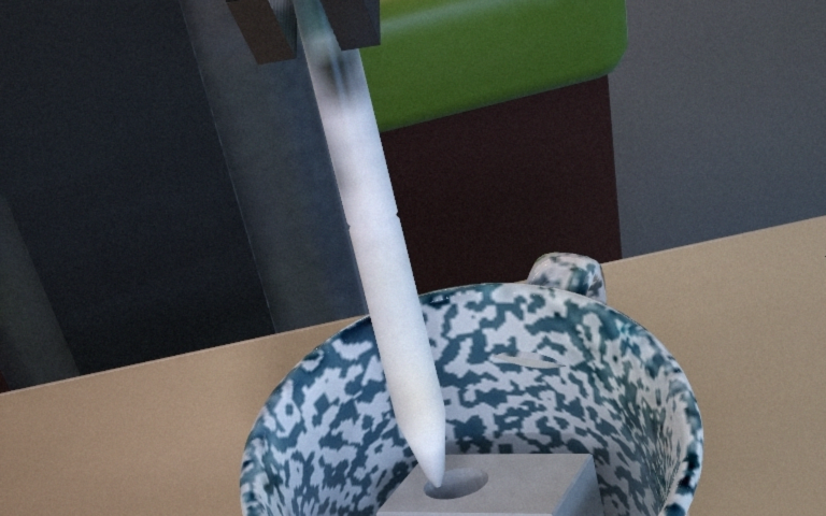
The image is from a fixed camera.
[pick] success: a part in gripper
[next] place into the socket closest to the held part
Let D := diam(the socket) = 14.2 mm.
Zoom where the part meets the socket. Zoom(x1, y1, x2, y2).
zoom(270, 276, 510, 516)
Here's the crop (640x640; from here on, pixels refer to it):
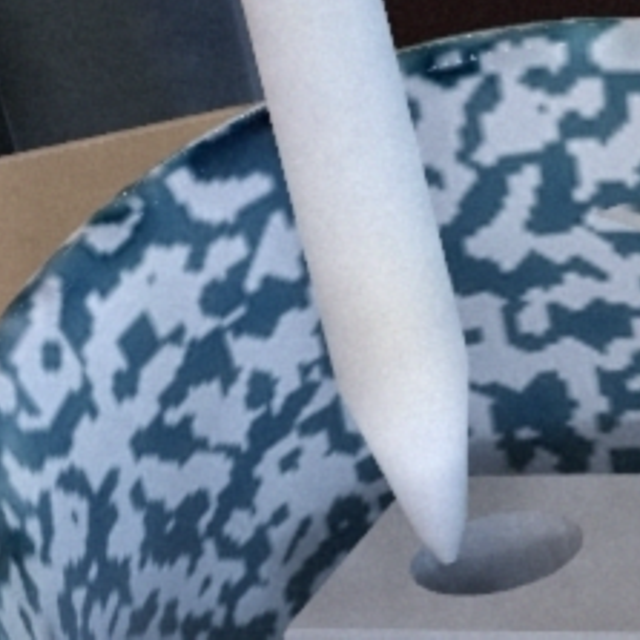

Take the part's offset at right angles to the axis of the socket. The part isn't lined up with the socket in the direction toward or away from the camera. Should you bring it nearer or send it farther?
Farther

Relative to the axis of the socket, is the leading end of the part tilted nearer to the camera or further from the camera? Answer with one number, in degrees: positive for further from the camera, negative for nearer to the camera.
-4

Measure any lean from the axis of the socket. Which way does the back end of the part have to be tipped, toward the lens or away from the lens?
Toward the lens

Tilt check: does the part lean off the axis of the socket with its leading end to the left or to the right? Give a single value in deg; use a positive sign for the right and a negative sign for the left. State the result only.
1

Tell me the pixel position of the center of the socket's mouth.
(496, 552)

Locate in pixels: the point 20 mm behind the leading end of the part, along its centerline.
(391, 327)

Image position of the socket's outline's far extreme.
(487, 515)

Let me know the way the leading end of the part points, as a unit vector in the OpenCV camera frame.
[0.23, 0.95, 0.21]

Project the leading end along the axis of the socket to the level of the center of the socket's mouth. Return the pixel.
(451, 572)

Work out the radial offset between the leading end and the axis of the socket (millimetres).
4.2 mm
